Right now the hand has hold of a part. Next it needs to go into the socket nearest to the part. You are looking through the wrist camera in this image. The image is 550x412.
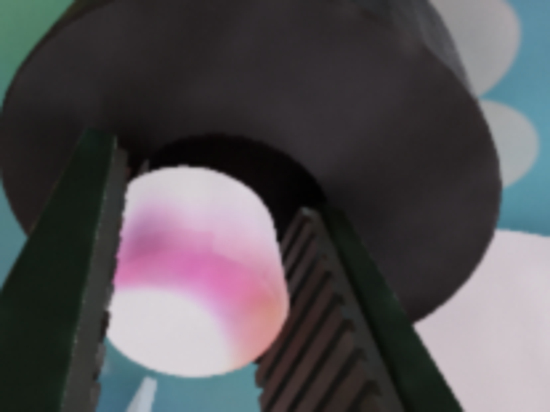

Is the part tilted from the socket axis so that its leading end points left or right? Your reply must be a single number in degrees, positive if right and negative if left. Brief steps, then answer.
Leading end at (189, 237)
10 mm back along its center line: (188, 285)
If it were straight, that would be at (176, 289)
The difference has a component of 11.4 px right
At about 7.0 px/mm, that's 11.4 / 7.0 = 1.6 mm
Its tail end leans asin(1.6 / 10) = 9° that way, so its leading end points left
Final answer: -9
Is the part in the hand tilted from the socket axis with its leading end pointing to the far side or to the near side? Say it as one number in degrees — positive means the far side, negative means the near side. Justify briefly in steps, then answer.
Leading end at (189, 237)
10 mm back along its center line: (188, 285)
If it were straight, that would be at (176, 289)
The difference has a component of 5.7 px to the near side
At about 4.39 px/mm, that's 5.7 / 4.39 = 1.3 mm
Its tail end leans asin(1.3 / 10) = 7° that way, so its leading end points to the far side
Final answer: 7
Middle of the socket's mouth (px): (229, 213)
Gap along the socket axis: 6.5 mm
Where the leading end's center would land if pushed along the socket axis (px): (196, 209)
